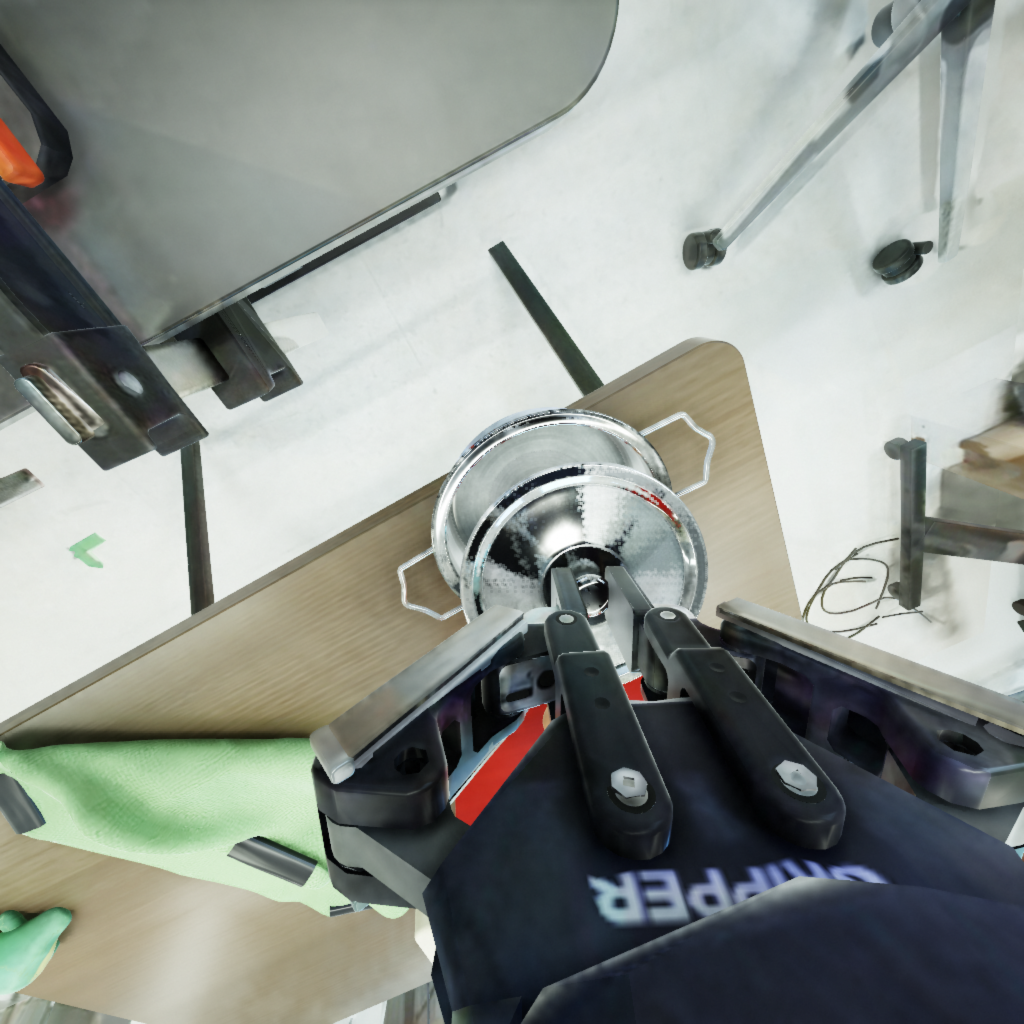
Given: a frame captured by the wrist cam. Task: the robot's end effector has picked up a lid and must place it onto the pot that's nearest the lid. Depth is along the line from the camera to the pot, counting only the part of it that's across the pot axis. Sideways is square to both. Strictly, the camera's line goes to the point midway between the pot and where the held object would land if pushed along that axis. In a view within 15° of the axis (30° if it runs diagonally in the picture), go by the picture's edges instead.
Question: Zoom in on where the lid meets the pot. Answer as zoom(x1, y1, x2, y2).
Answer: zoom(380, 300, 820, 740)
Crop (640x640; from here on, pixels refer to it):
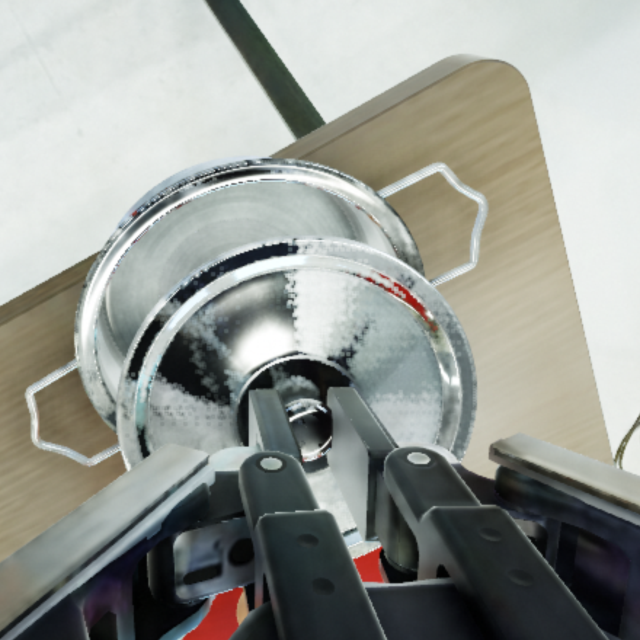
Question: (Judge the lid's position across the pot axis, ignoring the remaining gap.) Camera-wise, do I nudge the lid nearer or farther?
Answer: nearer
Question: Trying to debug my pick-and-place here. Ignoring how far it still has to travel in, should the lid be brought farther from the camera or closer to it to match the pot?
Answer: Closer
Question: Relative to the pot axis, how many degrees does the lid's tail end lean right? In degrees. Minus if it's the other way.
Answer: -0.8
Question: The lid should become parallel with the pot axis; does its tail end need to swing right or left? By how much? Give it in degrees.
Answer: right, 0.8°
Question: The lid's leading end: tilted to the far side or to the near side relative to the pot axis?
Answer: far side
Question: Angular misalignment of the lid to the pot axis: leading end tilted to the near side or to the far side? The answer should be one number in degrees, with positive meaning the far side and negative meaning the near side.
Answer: 13.8
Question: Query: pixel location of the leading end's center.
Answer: (296, 412)
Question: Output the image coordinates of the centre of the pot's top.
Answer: (256, 337)
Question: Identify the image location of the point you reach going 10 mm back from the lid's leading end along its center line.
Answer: (304, 428)
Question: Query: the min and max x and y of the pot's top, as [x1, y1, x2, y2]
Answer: [73, 158, 428, 476]
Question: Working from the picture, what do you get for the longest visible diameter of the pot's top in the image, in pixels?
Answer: 365 px
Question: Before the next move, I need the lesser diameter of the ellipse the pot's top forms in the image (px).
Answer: 306 px
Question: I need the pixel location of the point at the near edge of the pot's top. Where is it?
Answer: (179, 180)
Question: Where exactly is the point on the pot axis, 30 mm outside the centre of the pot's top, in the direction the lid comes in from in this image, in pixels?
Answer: (286, 401)
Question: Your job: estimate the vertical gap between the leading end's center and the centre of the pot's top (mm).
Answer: 14.8 mm
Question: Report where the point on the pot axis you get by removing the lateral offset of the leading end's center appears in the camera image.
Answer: (270, 366)
